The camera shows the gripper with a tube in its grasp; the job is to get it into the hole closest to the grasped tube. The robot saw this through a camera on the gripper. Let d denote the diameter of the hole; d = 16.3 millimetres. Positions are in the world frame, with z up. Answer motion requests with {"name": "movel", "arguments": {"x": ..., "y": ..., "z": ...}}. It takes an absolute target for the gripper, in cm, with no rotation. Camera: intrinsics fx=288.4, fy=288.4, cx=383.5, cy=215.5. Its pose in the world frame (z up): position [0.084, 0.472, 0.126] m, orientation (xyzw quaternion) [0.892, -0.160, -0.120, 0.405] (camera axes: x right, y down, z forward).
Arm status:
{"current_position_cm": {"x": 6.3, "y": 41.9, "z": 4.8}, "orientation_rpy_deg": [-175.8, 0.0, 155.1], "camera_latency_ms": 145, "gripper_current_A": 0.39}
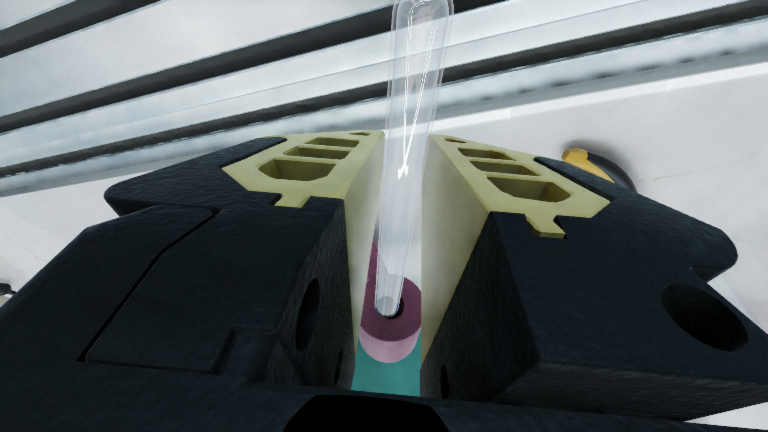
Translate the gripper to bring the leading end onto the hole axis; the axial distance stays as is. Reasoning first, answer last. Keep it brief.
Now at {"x": 6.3, "y": 41.9, "z": 4.8}
Move by {"x": 0.2, "y": -0.1, "z": -0.1}
x: 6.3 + 0.2 = 6.5
y: 41.9 - 0.1 = 41.8
z: 4.8 - 0.1 = 4.7
Answer: {"name": "movel", "arguments": {"x": 6.5, "y": 41.8, "z": 4.7}}
